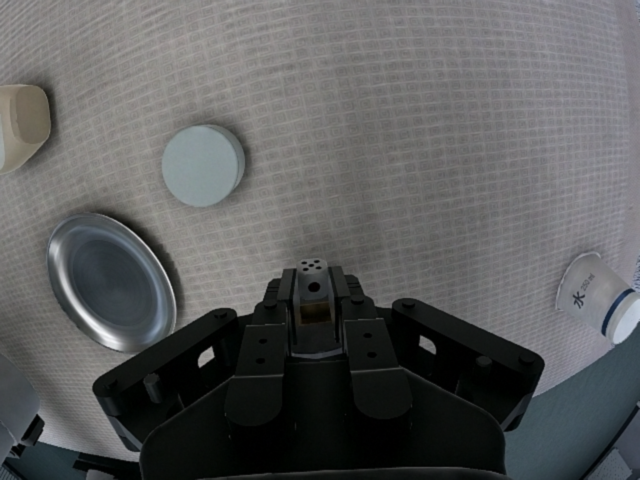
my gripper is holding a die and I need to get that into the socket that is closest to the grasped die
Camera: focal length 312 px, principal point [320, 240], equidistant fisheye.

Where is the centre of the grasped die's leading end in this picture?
[313, 291]
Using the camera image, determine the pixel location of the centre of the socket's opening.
[315, 313]
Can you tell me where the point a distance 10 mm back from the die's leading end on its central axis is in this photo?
[312, 276]
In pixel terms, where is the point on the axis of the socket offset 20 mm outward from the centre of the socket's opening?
[309, 282]
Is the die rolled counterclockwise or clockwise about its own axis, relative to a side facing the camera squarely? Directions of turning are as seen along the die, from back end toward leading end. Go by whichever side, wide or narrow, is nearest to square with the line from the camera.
Counterclockwise
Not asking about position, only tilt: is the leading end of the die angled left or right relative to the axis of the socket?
Left
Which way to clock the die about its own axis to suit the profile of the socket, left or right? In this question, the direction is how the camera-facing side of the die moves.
Left
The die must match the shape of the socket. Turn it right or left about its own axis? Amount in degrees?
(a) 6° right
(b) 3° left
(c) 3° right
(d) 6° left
d
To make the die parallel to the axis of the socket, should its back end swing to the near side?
No
